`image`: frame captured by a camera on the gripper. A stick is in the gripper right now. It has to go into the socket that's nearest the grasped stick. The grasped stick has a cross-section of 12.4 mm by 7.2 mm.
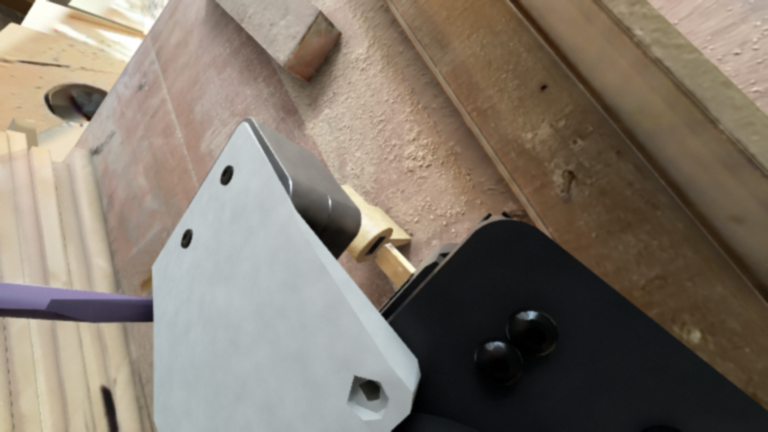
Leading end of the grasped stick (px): (380, 250)
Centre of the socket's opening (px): (375, 245)
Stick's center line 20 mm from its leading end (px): (405, 276)
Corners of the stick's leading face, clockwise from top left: (383, 243), (389, 241), (377, 257), (371, 259)
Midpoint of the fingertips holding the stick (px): (453, 321)
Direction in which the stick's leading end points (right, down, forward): [-0.67, -0.66, 0.34]
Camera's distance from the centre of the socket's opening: 15.2 cm
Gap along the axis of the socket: 5 mm
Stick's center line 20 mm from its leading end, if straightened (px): (405, 276)
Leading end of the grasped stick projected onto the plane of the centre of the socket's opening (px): (375, 244)
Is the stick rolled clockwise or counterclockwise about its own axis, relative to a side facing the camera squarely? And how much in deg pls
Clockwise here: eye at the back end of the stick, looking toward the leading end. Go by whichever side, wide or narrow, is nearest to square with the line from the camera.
Counterclockwise, 26.8 degrees
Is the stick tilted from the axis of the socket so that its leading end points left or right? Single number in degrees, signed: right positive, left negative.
0.1
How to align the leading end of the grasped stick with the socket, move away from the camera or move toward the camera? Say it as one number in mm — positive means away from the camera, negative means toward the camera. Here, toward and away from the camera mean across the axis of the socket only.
2
